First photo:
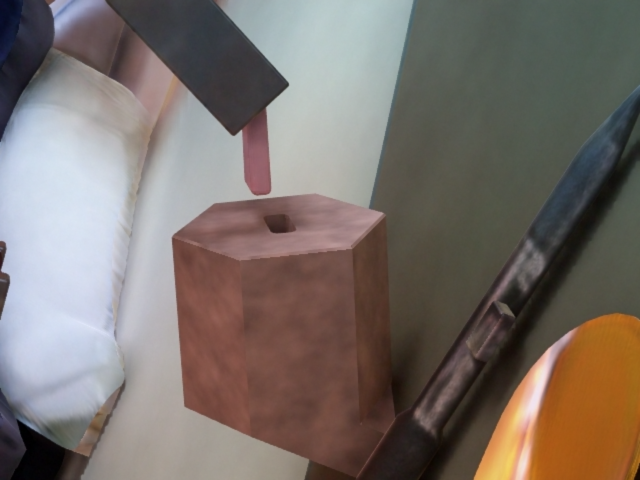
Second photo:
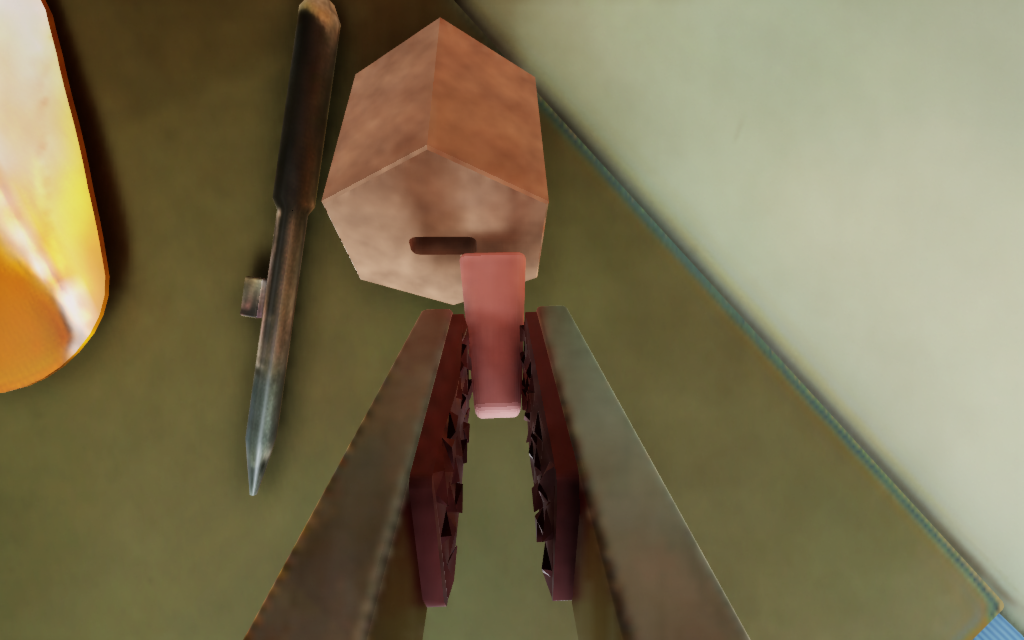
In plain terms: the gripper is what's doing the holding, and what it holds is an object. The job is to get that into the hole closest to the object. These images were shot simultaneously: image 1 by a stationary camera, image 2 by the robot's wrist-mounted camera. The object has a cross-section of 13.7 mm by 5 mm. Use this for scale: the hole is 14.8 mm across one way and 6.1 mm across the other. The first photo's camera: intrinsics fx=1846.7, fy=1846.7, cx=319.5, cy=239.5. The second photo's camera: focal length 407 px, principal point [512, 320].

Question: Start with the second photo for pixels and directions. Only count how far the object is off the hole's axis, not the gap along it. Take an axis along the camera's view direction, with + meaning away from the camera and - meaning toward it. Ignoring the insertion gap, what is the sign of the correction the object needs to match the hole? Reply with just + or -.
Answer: +
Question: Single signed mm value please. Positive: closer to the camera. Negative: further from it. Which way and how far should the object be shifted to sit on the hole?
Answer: -3.9
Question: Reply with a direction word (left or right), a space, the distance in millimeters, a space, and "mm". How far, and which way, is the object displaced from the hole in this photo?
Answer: right 10.6 mm
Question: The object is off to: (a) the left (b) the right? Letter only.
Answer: b
